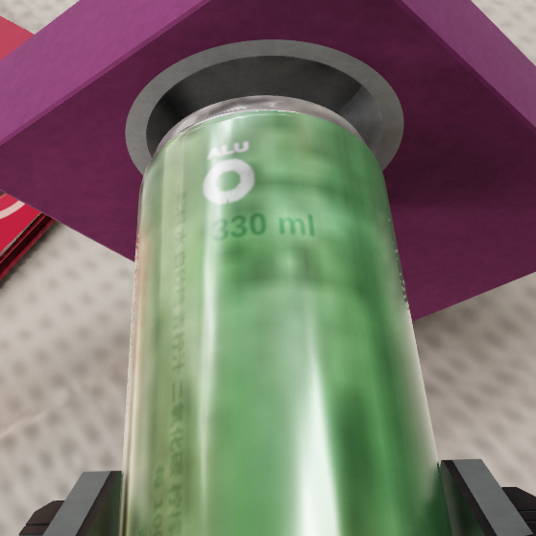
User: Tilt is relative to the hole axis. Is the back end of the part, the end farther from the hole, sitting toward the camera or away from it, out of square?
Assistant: Toward the camera
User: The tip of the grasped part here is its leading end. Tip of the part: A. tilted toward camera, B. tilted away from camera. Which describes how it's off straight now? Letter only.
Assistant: B
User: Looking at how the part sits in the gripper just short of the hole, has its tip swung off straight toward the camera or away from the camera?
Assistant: Its tip has swung 3° away from the camera.
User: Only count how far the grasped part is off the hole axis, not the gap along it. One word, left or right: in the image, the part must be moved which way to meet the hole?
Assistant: right
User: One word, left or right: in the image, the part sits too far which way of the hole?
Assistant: left
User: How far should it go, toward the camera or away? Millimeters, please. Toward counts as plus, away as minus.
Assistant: -4 mm
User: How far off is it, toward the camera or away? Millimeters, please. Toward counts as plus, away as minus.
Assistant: +4 mm
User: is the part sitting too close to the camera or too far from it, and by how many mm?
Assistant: too close to the camera, 4 mm
